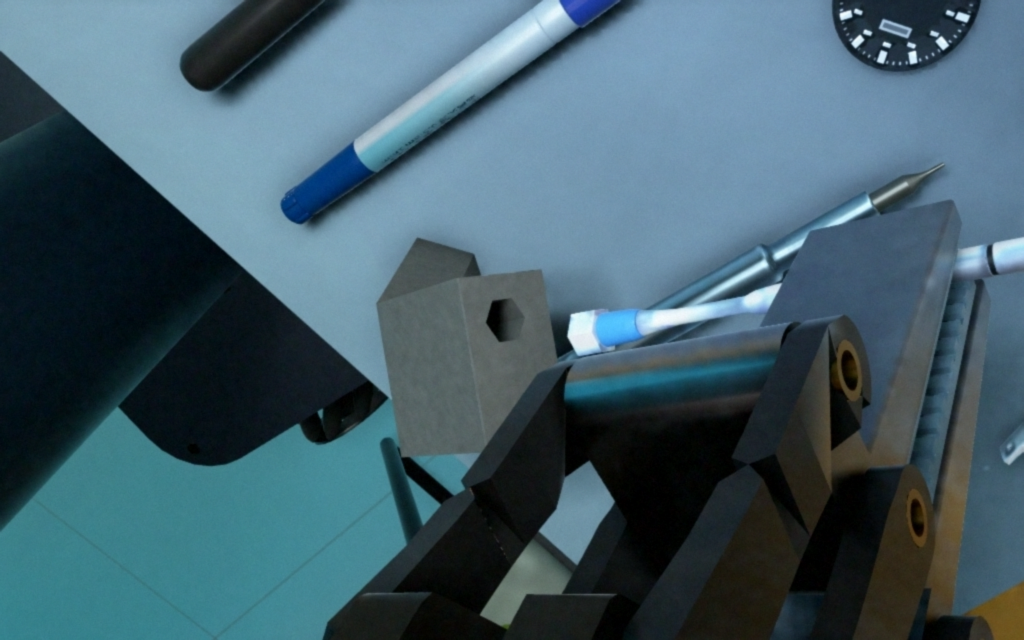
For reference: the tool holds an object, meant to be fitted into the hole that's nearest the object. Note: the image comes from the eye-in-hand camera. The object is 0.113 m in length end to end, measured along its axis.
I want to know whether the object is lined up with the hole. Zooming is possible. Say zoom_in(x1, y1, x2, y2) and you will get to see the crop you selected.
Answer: zoom_in(320, 160, 700, 540)
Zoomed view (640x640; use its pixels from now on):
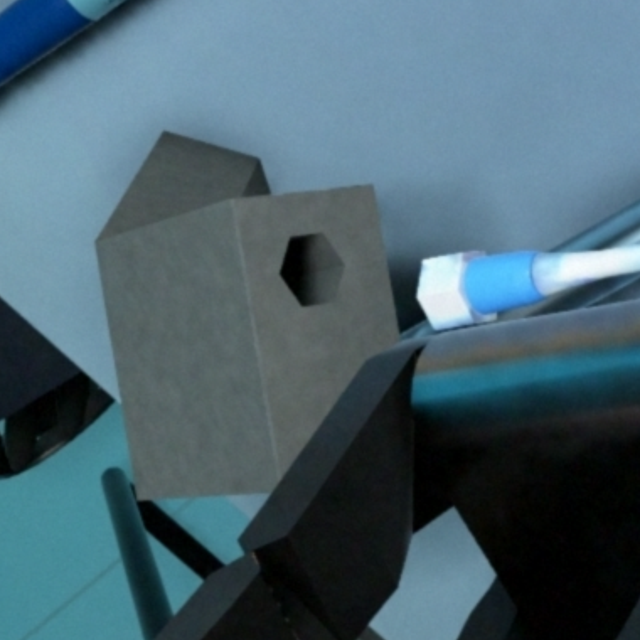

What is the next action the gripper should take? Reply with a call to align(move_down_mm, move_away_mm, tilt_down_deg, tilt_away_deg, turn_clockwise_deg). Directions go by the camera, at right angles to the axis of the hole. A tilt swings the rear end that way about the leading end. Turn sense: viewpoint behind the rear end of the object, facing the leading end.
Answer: align(-6.2, -1.5, -1, -16, 0)

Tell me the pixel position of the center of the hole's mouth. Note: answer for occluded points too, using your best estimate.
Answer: (312, 269)

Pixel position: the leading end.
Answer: (438, 293)

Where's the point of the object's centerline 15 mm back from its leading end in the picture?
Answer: (546, 274)

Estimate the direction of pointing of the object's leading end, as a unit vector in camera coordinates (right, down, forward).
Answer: [-0.77, 0.16, 0.62]

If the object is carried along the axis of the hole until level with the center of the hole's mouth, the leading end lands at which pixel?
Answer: (332, 315)
